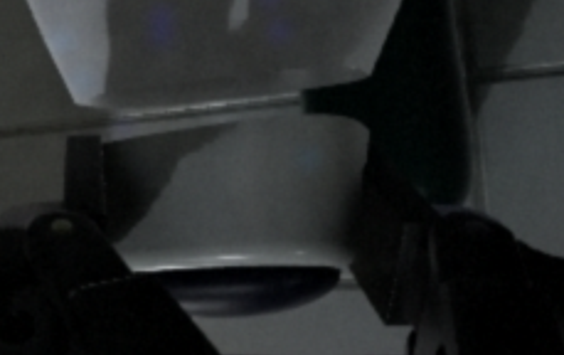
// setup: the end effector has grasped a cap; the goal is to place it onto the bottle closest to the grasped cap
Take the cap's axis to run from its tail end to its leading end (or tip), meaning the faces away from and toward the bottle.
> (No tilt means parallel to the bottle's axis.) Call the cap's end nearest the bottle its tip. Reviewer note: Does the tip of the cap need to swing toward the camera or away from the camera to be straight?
The tip needs to swing 10° toward the camera.

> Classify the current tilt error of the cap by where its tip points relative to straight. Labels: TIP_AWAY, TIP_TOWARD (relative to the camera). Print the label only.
TIP_AWAY
